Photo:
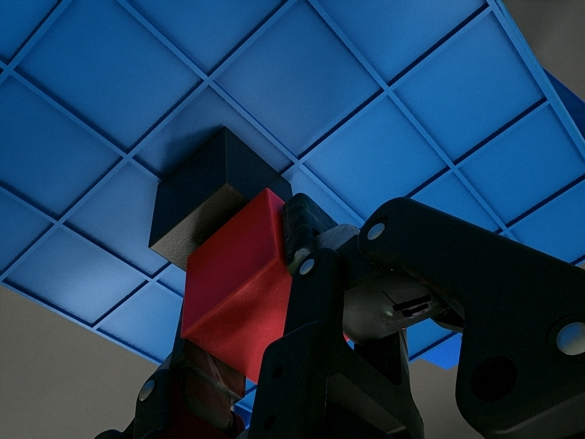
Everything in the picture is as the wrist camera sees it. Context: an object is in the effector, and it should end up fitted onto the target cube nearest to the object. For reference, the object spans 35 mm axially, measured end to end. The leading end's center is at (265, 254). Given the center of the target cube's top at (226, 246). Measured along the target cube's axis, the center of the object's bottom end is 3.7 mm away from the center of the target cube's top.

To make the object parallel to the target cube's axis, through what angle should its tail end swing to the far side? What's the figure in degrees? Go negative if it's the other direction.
6

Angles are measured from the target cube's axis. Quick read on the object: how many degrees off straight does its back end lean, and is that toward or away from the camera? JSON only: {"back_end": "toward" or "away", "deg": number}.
{"back_end": "toward", "deg": 6}

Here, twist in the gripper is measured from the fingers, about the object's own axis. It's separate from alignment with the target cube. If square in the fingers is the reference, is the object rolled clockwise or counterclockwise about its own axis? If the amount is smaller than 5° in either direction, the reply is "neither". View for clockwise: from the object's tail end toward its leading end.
neither

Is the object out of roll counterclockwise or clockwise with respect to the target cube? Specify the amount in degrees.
counterclockwise, 1°

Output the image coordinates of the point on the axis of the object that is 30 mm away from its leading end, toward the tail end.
(273, 319)

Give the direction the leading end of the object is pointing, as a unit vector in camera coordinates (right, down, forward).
[-0.11, -0.54, 0.84]

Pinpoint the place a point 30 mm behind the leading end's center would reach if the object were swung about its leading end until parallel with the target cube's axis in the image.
(273, 327)

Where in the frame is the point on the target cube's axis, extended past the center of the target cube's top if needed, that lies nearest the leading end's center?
(226, 254)

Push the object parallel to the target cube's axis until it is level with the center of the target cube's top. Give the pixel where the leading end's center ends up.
(264, 246)
